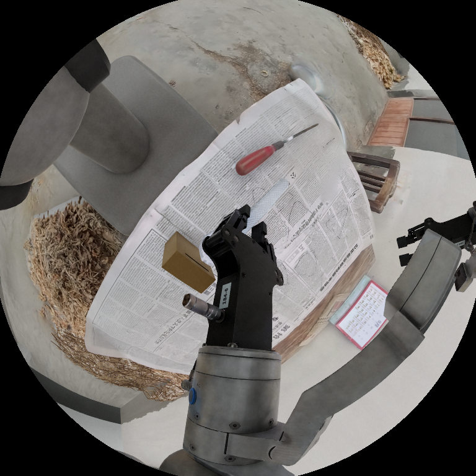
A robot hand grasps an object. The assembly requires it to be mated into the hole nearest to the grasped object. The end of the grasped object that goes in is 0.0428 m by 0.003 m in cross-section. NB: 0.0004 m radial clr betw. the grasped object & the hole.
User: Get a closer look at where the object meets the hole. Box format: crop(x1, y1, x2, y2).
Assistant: crop(160, 170, 300, 310)
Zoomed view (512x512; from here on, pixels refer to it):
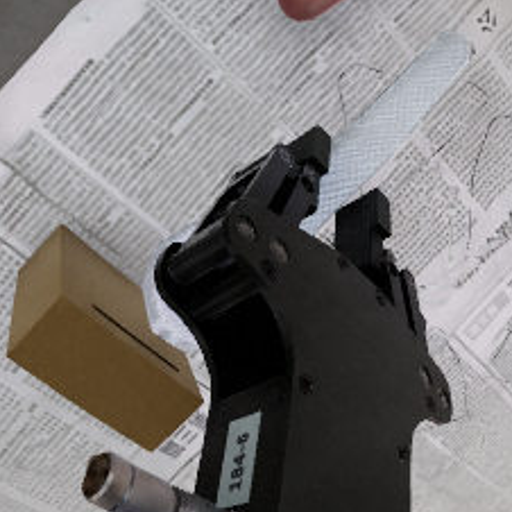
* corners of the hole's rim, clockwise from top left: (91, 302), (178, 368), (180, 373), (92, 307)
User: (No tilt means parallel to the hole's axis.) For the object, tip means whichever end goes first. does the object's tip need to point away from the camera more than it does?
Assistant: no
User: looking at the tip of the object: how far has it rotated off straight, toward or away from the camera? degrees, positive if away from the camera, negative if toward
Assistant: +6°
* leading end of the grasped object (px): (165, 340)
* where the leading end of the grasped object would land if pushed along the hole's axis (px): (147, 358)
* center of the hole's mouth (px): (137, 339)
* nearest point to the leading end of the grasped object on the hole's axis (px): (154, 322)
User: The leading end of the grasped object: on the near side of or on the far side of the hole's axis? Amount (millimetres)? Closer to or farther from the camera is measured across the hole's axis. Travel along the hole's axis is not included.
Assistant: Hard to tell from this view: somewhere between 10 mm to the near side and 3 mm to the far side. I'd look again from closer, or from another side.
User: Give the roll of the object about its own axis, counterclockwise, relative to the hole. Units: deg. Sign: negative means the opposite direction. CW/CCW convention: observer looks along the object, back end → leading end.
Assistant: -1
